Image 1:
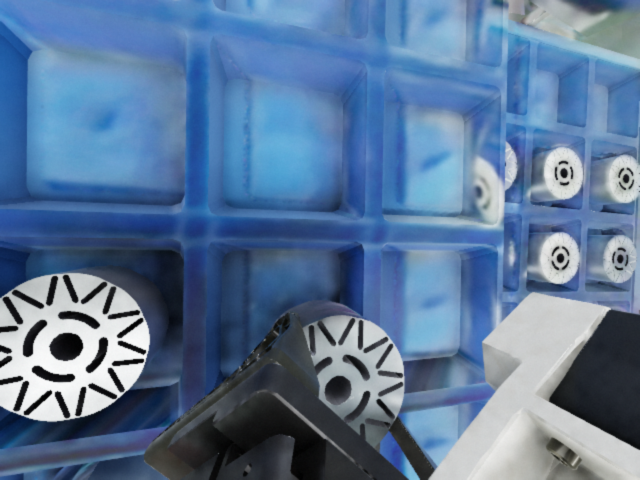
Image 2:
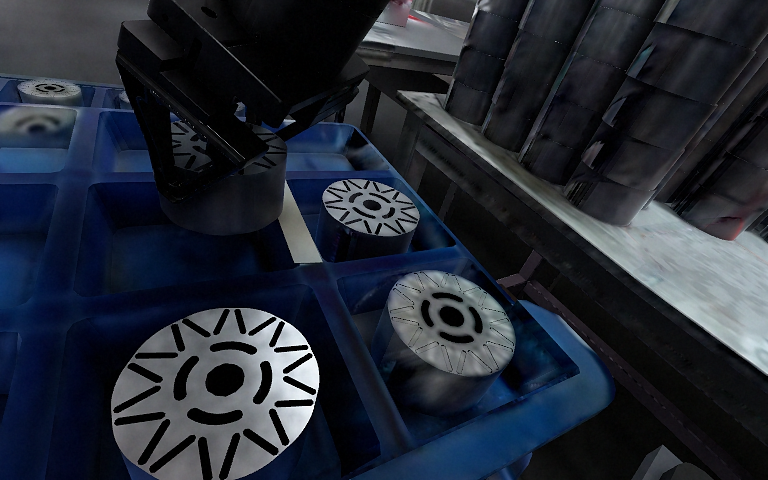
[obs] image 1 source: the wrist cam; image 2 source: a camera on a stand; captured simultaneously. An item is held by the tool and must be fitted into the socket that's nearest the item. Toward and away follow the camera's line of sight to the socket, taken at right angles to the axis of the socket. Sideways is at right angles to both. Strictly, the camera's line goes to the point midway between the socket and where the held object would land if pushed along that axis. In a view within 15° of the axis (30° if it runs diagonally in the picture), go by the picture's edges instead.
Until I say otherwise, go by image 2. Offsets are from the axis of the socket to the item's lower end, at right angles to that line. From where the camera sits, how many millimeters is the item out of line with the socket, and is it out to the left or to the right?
19.7 mm, to the right
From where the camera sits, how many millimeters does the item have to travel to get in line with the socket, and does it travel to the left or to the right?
19.7 mm, to the left
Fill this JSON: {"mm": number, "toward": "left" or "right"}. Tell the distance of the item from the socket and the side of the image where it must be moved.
{"mm": 19.7, "toward": "left"}
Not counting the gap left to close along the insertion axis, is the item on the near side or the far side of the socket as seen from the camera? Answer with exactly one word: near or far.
far
